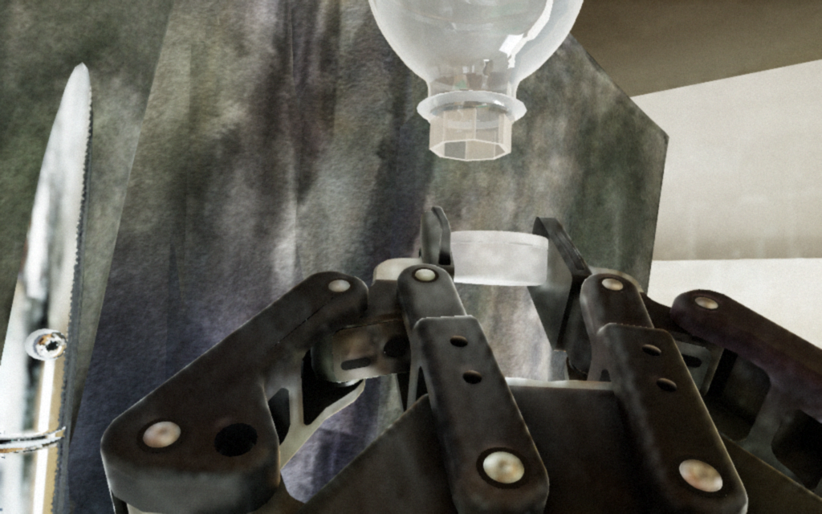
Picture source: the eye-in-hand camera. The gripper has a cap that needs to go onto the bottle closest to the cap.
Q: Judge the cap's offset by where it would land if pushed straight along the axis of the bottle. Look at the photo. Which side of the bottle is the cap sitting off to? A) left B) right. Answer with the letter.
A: B
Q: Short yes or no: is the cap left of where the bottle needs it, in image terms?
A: No
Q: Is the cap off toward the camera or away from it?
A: toward
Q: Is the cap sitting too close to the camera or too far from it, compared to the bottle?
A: Too close
